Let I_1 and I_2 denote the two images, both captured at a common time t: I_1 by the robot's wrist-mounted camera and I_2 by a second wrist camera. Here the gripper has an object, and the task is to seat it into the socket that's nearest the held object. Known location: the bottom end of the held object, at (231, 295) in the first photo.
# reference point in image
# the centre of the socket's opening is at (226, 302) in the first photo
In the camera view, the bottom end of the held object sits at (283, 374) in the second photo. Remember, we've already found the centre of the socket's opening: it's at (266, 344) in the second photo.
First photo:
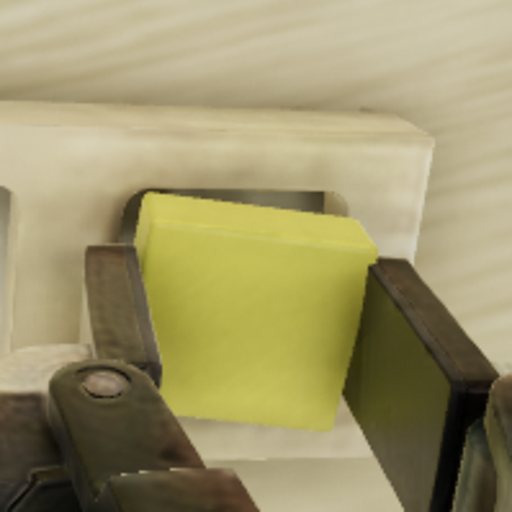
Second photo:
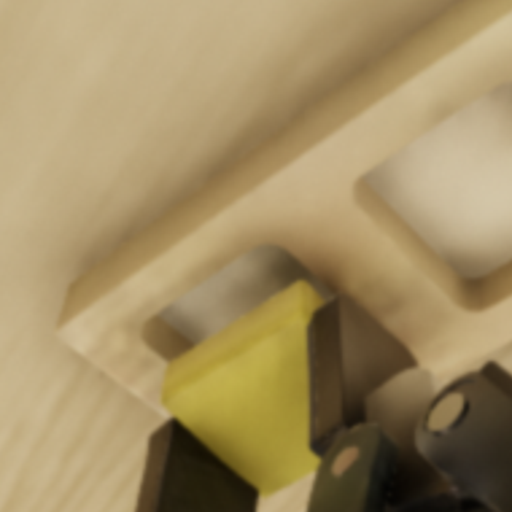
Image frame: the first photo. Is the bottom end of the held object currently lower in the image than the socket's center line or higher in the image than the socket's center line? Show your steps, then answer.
Leading end at (231, 295), socket at (226, 302)
Gap along the axis ≈ 5.8 mm
Pushed straight in, it lands at (219, 280)
Its miss has a component of 22.3 px toward the top of the picture
Scale that way ≈ 6.12 px/mm
Offset = 22.3 / 6.12 = 3.6 mm
=> higher
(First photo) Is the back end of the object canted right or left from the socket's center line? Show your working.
Leading end at (231, 295)
10 mm back along its center line: (244, 328)
If it were straight, that would be at (253, 324)
The difference has a component of 8.7 px left
At about 6.94 px/mm, that's 8.7 / 6.94 = 1.3 mm
Its back end leans asin(1.3 / 10) = 7° that way, so its leading end points right
=> left
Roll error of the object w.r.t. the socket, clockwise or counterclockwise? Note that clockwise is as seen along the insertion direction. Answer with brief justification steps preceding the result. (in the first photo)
Across its leading end, its midline runs from (125, 282) to (336, 308)
Matched to the socket, that would run from (124, 288) to (337, 302)
So it's rolled about 4° clockwise
=> clockwise
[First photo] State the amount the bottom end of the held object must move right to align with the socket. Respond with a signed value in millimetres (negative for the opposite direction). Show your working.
Leading end at (231, 295), socket at (226, 302)
Gap along the axis ≈ 5.8 mm
Pushed straight in, it lands at (219, 280)
Its miss has a component of 8.1 px left
Scale that way ≈ 6.35 px/mm
Offset = 8.1 / 6.35 = 1.3 mm
=> +1.3
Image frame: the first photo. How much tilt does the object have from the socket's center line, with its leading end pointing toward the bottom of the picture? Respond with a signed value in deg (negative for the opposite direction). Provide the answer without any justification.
-3
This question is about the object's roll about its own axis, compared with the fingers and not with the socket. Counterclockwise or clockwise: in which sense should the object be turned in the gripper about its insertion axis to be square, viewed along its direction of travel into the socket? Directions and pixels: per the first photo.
Counterclockwise
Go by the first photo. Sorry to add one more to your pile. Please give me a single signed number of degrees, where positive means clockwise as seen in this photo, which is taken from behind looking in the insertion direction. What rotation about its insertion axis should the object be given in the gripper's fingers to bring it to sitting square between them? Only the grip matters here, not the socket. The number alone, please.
-6
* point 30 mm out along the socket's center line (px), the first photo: (297, 396)
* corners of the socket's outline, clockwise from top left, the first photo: (124, 186), (353, 191), (320, 408), (102, 410)
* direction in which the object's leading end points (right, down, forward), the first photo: [-0.03, -0.32, 0.95]
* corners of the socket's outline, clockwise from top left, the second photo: (129, 332), (271, 236), (404, 357), (262, 436)
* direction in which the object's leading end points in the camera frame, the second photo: [0.02, -0.60, 0.80]
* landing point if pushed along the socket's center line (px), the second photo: (285, 352)
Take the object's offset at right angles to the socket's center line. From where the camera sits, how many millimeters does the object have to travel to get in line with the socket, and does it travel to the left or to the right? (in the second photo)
3.7 mm, to the left
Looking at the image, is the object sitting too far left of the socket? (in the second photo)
No
